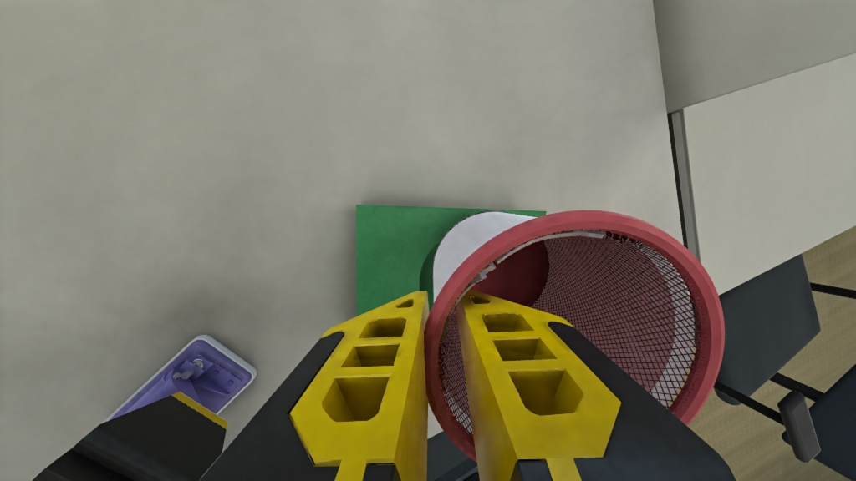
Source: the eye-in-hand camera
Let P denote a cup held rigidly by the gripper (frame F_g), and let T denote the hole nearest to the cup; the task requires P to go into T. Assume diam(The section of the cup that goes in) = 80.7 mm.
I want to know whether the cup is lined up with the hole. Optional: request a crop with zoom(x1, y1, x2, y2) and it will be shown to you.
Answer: zoom(280, 120, 540, 380)
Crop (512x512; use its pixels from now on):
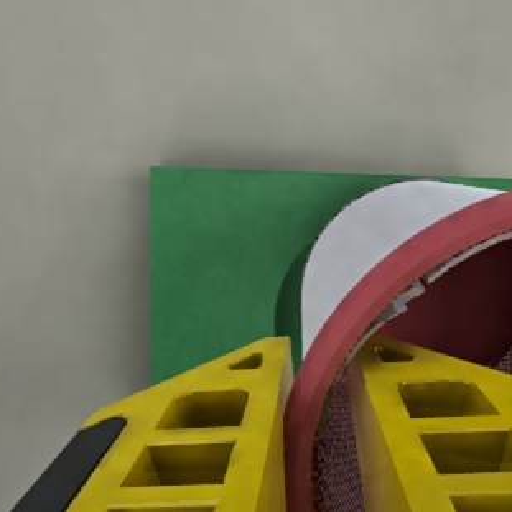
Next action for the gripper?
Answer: Swing the cup's tail end 11° to the right and 3° toward the top of the picture, pivoting on its leading end. Move the cup 1.8 mm to the left and 17.4 mm toward the bottom of the picture. Then push it straight in.
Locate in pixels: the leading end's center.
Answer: (414, 293)
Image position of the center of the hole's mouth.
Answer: (375, 316)
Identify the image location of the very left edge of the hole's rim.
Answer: (273, 323)
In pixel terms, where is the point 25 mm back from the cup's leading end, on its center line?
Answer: (435, 318)
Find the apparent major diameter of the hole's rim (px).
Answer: 205
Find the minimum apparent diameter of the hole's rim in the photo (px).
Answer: 187
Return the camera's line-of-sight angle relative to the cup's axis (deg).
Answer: 22
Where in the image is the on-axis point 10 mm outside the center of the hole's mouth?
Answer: (385, 324)
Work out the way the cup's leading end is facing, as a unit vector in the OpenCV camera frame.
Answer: [-0.01, -0.18, 0.98]
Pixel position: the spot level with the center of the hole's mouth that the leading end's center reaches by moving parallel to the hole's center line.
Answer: (380, 275)
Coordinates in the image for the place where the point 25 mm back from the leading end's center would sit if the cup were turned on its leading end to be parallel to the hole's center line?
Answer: (451, 314)
